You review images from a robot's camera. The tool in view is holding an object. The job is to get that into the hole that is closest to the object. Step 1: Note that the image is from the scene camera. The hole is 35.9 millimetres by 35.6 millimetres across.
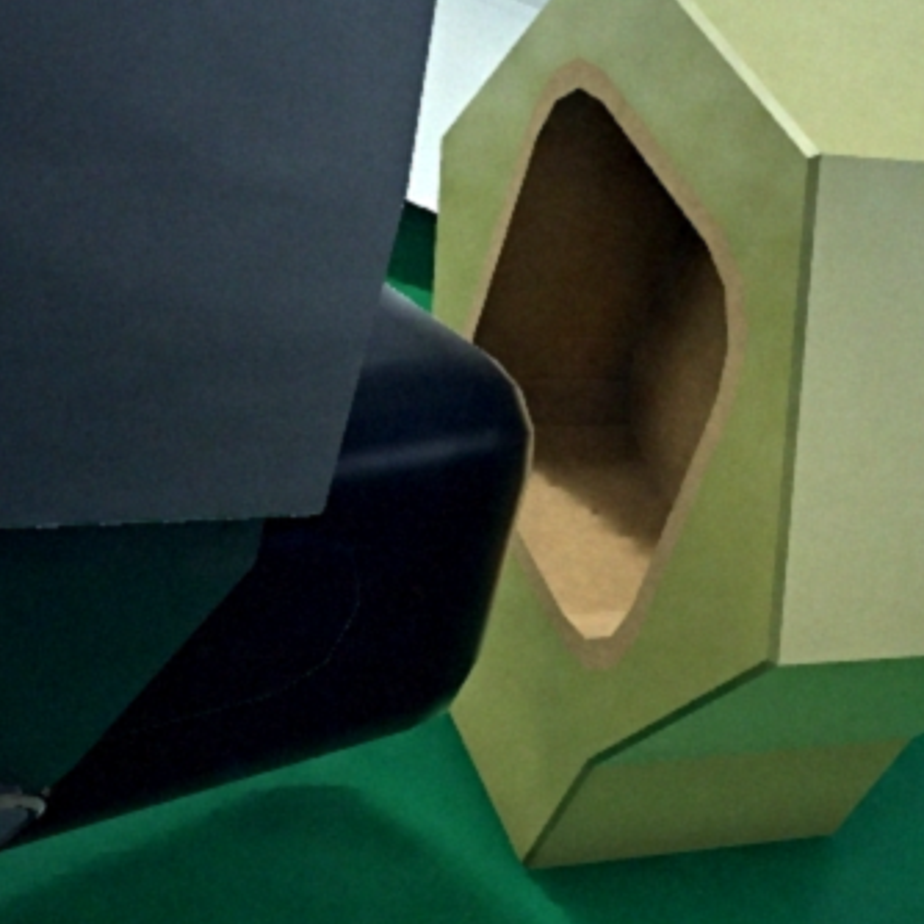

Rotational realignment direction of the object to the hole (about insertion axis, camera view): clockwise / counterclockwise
clockwise

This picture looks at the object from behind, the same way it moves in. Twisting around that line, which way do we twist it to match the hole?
Clockwise.

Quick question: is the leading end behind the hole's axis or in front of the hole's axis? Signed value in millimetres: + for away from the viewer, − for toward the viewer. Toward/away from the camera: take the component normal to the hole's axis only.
4.4

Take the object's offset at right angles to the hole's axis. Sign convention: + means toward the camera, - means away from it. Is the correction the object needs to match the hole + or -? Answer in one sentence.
The correction is +.

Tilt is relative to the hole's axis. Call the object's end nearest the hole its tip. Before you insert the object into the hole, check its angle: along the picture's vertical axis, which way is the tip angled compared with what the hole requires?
Up

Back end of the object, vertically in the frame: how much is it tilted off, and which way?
7°, down

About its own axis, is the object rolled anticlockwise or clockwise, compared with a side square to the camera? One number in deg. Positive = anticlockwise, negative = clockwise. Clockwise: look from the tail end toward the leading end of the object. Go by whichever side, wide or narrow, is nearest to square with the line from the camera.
-36

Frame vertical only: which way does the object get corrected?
Toward the top

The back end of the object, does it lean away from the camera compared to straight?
No

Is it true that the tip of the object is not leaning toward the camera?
Yes
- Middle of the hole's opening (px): x=582, y=364
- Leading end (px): x=403, y=474

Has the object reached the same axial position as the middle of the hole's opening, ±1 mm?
No
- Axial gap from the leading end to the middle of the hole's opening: 13.5 mm
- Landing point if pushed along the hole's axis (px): x=556, y=472
